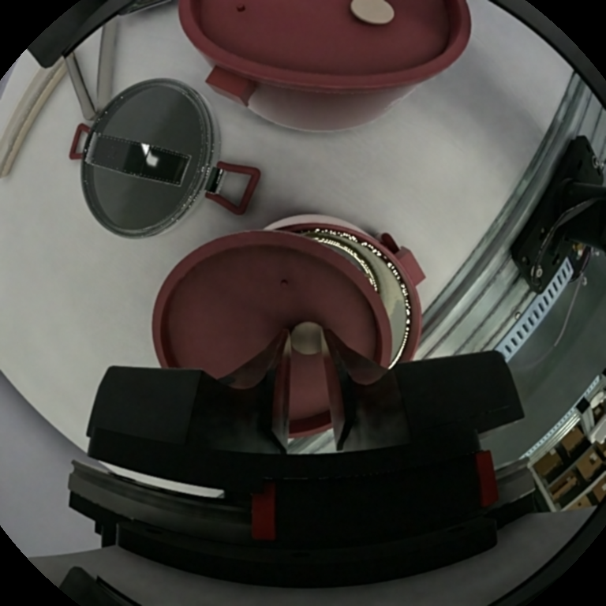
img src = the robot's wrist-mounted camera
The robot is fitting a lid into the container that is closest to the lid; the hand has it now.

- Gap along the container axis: 3.8 mm
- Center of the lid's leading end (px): [268, 347]
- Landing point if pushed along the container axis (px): [269, 344]
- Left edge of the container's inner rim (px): [204, 325]
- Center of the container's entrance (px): [312, 341]
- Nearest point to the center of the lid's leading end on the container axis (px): [312, 344]
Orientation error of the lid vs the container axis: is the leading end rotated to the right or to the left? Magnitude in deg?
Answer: Left, 1 deg
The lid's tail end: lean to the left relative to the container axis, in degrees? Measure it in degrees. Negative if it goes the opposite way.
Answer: -1
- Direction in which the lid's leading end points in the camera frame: [0.01, -0.39, 0.92]
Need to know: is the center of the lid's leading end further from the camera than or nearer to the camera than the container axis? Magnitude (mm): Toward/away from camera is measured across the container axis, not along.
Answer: Further, 6.5 mm
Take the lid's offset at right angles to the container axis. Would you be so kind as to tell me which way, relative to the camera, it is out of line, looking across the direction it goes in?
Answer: Away from the camera
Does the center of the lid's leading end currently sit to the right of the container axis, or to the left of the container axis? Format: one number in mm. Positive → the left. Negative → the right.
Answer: 26.4
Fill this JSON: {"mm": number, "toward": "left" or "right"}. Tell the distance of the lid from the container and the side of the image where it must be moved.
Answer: {"mm": 26.4, "toward": "right"}
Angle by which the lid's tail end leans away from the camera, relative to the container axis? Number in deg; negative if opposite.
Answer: 0
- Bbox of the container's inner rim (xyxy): [204, 227, 419, 416]
